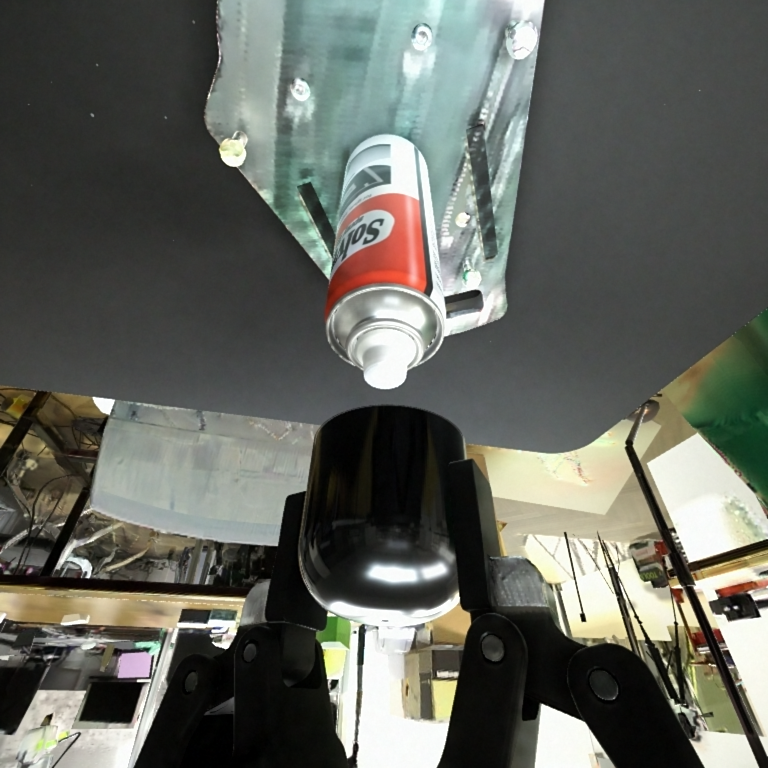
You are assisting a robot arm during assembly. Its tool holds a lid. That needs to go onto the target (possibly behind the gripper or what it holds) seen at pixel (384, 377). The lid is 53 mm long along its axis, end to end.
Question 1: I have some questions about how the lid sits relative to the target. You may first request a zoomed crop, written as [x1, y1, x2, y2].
[220, 310, 540, 630]
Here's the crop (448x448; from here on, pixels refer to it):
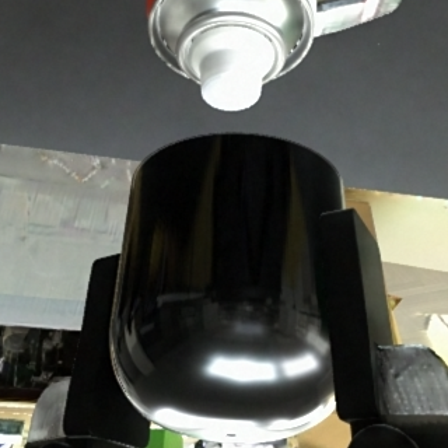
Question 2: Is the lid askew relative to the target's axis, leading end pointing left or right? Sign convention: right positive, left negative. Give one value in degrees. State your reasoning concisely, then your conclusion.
Leading end at [237, 193]
50 mm back along its center line: [231, 419]
If it were straight, that would be at [236, 420]
The difference has a component of 4.9 px left
At about 5.13 px/mm, that's 4.9 / 5.13 = 1.0 mm
Its back end leans asin(1.0 / 50) = 1° that way, so its leading end points right
So: +1
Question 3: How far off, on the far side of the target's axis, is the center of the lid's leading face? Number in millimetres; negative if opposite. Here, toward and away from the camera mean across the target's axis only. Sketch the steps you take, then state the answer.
Leading end at [237, 193], target at [230, 94]
Gap along the axis ≈ 28.4 mm
Pushed straight on, it lands at [237, 104]
Its miss has a component of 10.0 px away from the camera
Scale that way ≈ 2.22 px/mm
Offset = 10.0 / 2.22 = 4.5 mm
So: +4.5
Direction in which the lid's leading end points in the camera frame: [0.03, -0.77, 0.63]
